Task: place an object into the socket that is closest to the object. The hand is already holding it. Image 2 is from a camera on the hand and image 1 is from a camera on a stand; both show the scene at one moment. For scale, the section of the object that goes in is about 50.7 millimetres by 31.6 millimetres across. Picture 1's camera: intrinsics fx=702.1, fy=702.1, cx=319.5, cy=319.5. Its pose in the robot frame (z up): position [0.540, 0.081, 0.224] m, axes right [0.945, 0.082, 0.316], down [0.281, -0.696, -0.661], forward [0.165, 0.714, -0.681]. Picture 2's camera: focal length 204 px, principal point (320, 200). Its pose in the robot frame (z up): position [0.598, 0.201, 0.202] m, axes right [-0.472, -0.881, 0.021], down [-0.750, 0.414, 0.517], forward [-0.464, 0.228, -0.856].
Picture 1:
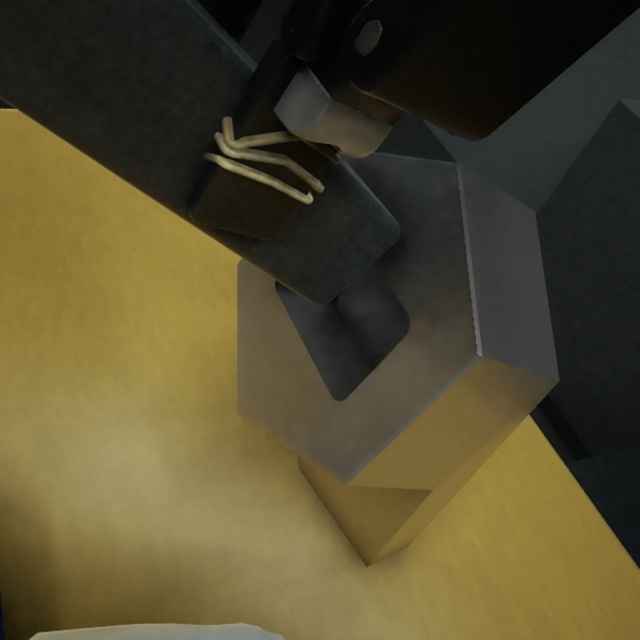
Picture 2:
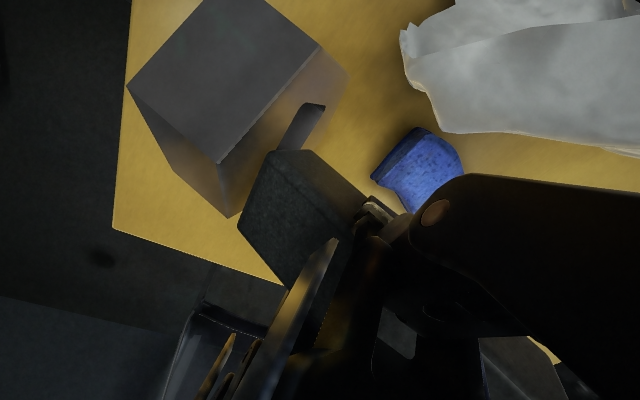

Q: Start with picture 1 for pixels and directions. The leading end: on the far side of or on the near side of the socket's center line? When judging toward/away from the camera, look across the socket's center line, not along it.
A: Far side
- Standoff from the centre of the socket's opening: 6.3 mm
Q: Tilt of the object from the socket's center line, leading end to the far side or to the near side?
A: Far side
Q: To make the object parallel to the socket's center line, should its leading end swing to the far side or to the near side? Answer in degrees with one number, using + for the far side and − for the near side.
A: -10
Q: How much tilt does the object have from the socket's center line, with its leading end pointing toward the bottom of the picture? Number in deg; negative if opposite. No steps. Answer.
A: 10
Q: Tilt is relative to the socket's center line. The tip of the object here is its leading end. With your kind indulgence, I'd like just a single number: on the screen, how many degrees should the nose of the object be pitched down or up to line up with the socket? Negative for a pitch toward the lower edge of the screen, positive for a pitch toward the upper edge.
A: +10°
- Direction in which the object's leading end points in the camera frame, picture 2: [-0.69, -0.66, 0.29]
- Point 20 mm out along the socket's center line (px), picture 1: (285, 285)
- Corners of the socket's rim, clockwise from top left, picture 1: (334, 204), (416, 326), (337, 407), (271, 281)
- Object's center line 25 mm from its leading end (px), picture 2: (302, 219)
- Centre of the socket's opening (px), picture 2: (291, 147)
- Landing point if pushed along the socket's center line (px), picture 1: (338, 226)
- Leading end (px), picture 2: (271, 186)
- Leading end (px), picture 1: (323, 219)
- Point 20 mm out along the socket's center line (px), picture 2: (319, 170)
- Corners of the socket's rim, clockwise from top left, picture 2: (303, 100), (327, 106), (283, 175), (253, 189)
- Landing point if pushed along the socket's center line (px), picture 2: (262, 178)
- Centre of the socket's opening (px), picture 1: (335, 301)
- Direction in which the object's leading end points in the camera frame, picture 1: [0.49, 0.31, 0.81]
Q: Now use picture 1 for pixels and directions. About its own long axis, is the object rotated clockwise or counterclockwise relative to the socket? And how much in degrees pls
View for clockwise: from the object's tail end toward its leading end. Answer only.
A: 2 degrees counterclockwise
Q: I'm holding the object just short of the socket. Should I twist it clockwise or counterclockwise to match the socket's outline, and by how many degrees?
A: Clockwise, 2 degrees.
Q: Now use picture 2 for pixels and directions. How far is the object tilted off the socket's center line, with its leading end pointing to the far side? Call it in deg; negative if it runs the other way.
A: 14
